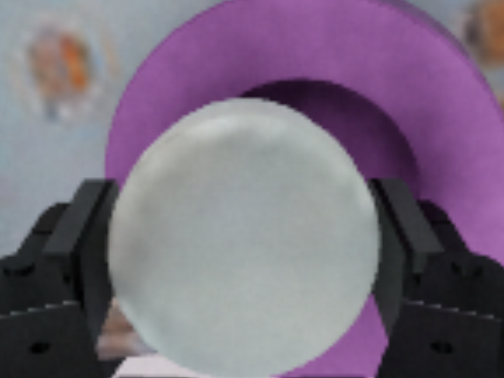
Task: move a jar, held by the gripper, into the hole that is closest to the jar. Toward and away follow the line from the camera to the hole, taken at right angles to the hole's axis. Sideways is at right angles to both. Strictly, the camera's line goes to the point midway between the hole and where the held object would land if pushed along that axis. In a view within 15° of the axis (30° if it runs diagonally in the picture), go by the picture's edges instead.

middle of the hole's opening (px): (298, 202)
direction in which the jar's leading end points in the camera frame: [0.03, -0.28, 0.96]
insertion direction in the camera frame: [0.24, -0.29, 0.93]
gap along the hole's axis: 6.9 mm
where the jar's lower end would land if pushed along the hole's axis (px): (248, 197)
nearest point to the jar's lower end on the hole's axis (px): (293, 212)
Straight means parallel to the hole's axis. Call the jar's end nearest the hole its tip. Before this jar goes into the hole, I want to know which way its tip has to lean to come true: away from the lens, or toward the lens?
Toward the lens
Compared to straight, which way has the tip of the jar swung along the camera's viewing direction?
Away from the camera
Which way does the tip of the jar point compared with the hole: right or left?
Left
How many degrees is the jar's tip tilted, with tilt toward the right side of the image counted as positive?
-11°
